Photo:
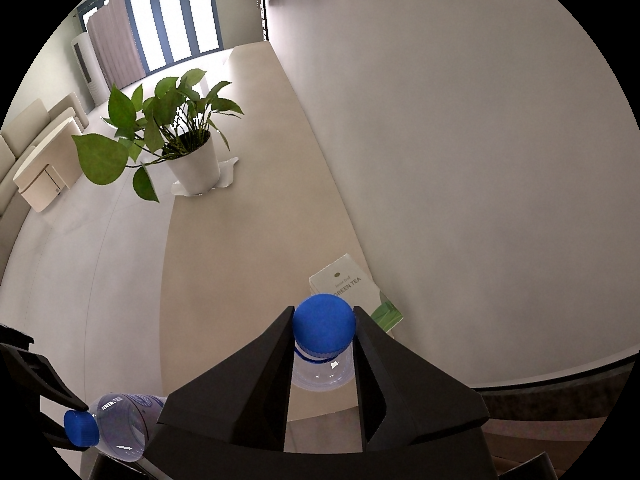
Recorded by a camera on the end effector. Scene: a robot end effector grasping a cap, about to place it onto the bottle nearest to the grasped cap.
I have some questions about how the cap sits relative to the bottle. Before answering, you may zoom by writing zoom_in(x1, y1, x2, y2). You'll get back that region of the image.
zoom_in(270, 280, 390, 400)
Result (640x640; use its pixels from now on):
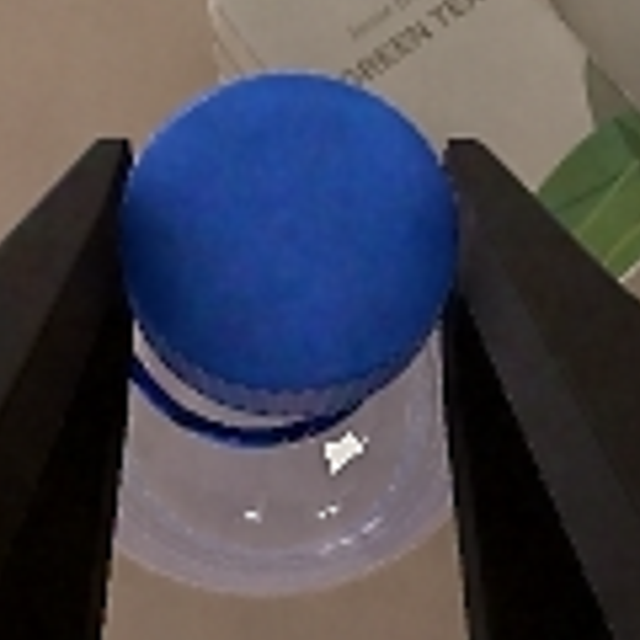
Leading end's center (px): (286, 261)
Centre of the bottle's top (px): (254, 287)
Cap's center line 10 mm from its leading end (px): (288, 232)
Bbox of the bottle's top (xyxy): [120, 161, 388, 418]
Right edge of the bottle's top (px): (391, 285)
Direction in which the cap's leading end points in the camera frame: [0.00, 0.59, 0.80]
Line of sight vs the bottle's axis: 10.1°
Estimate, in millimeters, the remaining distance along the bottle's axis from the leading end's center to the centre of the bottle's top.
Hard to tell when looking along the axis: roughly 0 to 6 mm. A look from the side would help.
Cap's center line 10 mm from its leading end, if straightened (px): (287, 238)
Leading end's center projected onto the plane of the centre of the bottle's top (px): (286, 269)
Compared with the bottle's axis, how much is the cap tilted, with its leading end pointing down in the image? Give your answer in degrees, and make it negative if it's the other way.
3.3
